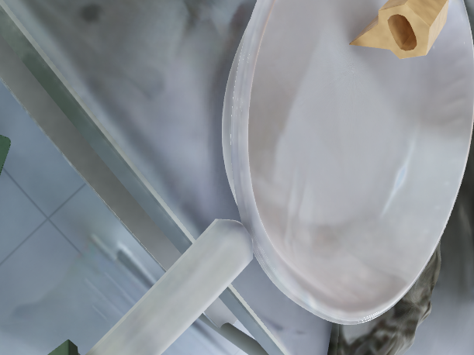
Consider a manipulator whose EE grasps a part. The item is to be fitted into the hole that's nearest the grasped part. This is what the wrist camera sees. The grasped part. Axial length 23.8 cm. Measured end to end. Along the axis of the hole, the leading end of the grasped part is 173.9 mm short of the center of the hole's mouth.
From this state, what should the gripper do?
Move the part 3.4 mm left and 2.3 mm farther from the camera. Then guide it straight in.
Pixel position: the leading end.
(242, 230)
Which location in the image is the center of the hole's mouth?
(402, 32)
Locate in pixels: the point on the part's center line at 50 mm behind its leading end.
(149, 326)
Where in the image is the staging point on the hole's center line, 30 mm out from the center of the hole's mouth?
(386, 52)
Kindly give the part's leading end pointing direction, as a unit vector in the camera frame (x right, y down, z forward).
[0.70, -0.66, 0.28]
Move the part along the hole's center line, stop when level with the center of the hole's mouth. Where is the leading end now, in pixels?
(408, 33)
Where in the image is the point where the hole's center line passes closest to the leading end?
(234, 226)
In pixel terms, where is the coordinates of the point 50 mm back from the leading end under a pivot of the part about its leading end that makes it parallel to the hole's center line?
(148, 325)
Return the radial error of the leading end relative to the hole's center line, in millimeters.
4.1 mm
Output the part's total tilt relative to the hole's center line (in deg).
1°
